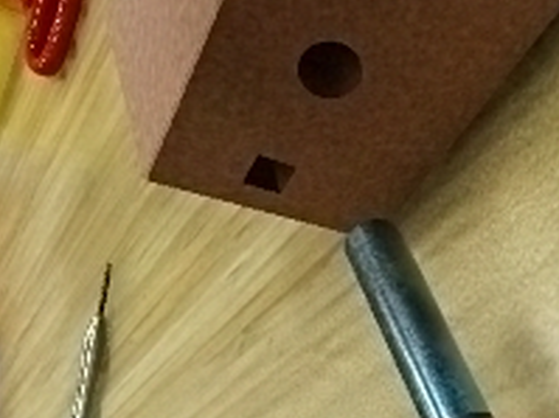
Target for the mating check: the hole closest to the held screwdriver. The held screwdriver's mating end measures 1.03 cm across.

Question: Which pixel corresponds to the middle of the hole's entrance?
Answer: (330, 71)

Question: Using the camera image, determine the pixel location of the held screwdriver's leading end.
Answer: (372, 240)

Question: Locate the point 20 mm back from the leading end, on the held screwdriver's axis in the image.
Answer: (415, 330)

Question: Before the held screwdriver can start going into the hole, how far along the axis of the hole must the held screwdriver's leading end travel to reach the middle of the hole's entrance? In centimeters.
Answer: 3.39 cm

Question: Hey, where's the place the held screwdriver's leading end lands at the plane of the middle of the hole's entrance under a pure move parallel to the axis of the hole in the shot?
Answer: (322, 89)

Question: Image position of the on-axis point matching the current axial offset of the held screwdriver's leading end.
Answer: (382, 224)

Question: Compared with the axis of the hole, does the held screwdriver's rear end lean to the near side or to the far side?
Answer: near side

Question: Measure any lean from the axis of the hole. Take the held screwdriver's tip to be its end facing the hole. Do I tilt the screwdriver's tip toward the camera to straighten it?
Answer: Yes.

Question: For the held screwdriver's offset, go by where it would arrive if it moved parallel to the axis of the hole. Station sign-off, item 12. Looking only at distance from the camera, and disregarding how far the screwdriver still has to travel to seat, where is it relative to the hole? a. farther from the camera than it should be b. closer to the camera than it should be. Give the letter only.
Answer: a

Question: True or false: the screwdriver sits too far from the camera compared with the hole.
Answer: True
